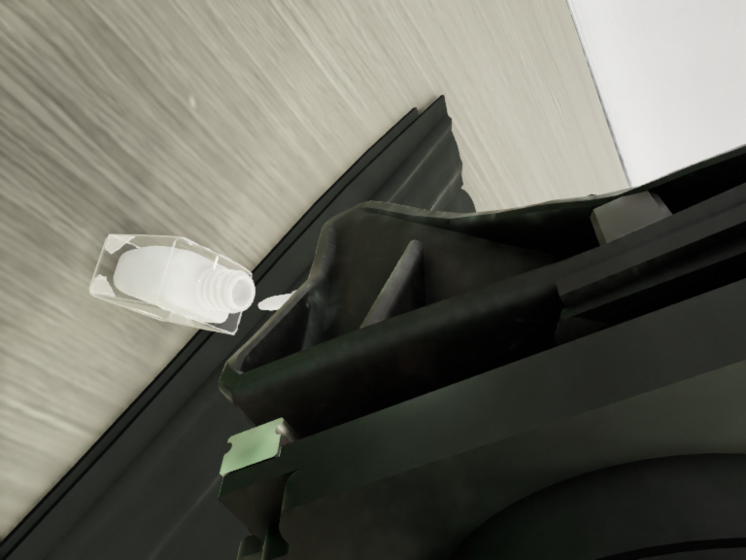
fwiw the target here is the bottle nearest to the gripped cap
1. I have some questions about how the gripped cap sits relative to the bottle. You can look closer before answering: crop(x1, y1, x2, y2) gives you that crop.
crop(200, 250, 300, 350)
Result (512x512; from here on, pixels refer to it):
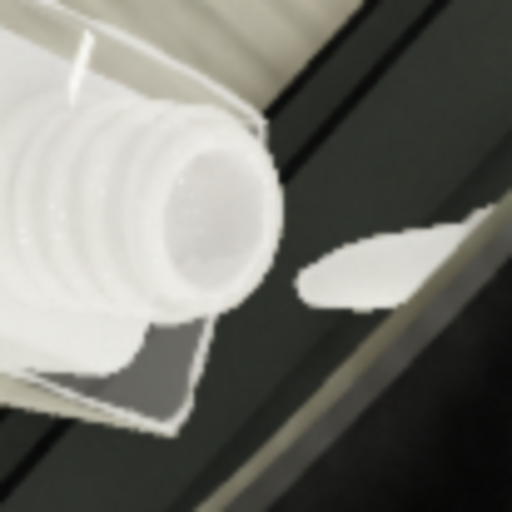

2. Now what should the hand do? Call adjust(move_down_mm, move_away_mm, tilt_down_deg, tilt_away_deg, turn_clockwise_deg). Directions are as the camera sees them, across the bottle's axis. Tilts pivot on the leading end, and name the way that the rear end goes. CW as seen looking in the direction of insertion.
adjust(-2.9, -3.3, 15, -1, 0)
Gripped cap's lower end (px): [311, 286]
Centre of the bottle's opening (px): [217, 218]
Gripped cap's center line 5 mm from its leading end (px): [384, 271]
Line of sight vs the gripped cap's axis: 50°
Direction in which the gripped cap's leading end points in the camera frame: [-0.84, 0.18, 0.52]
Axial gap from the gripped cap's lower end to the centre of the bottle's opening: 4 mm
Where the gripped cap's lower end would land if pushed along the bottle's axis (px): [253, 278]
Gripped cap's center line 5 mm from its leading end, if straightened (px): [382, 296]
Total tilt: 15°
